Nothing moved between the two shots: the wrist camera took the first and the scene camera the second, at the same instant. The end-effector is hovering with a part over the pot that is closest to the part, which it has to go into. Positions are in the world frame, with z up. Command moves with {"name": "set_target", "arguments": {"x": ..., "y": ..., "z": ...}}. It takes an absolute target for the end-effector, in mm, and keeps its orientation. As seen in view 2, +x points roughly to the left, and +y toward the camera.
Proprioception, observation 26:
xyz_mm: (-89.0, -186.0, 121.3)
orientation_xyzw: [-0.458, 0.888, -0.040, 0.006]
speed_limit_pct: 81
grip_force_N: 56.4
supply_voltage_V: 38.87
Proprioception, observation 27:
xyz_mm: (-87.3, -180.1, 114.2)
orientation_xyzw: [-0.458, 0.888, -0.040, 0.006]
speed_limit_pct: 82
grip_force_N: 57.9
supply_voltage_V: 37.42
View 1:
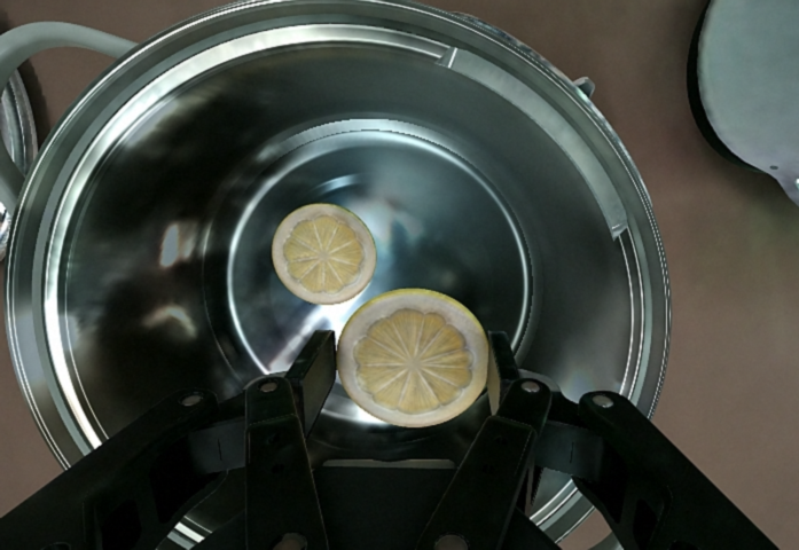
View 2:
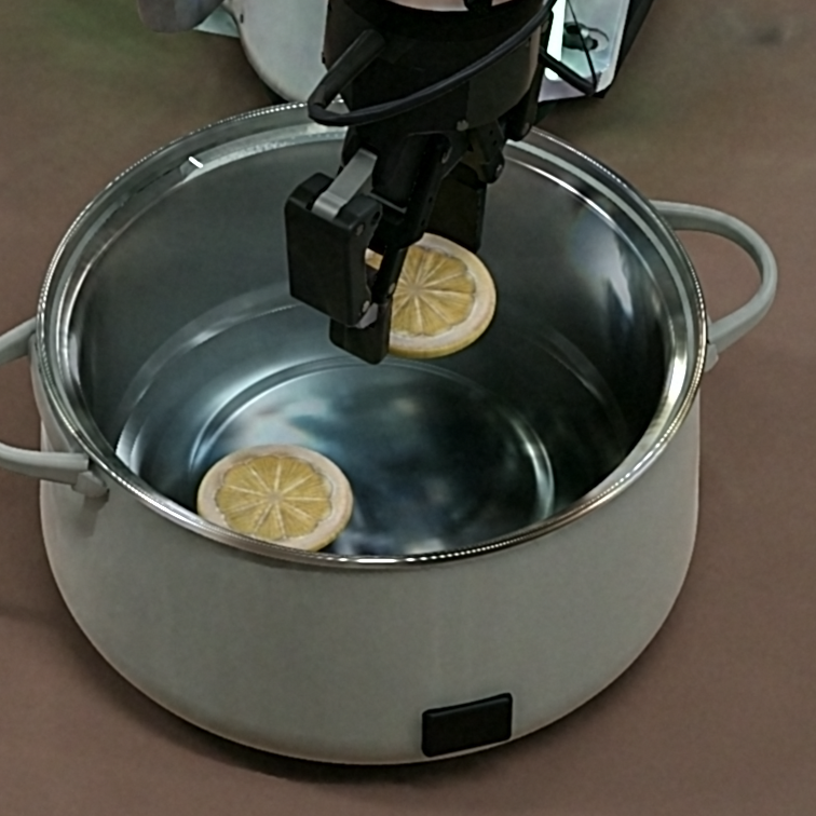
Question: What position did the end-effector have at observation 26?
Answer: (-89.0, -186.0, 121.3)
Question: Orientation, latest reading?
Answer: [-0.458, 0.888, -0.040, 0.006]
